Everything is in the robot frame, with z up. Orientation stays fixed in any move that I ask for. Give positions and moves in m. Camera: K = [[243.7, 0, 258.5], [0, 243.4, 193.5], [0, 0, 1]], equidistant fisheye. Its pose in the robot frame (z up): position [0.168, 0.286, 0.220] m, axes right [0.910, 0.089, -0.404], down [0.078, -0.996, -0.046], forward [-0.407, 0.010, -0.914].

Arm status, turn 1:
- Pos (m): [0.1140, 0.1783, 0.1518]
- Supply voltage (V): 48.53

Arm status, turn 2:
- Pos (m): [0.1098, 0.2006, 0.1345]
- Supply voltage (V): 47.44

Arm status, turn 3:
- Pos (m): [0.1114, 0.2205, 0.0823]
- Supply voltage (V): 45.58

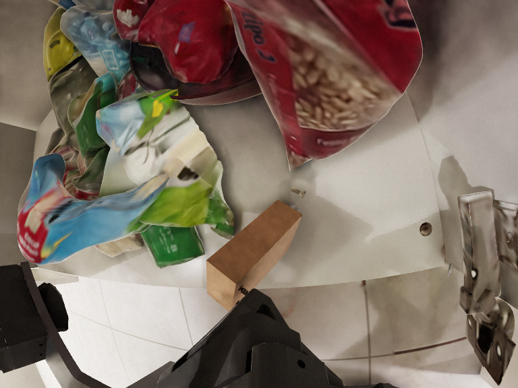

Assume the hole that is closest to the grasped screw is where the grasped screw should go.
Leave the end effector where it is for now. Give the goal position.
[0.1114, 0.2205, 0.0823]
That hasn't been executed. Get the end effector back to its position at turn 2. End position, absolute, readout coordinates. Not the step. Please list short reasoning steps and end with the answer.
Now at [0.1114, 0.2205, 0.0823]
Move by [-0.0016, -0.0199, 0.0522]
x: 0.1114 - 0.0016 = 0.1098
y: 0.2205 - 0.0199 = 0.2006
z: 0.0823 + 0.0522 = 0.1345
So: [0.1098, 0.2006, 0.1345]
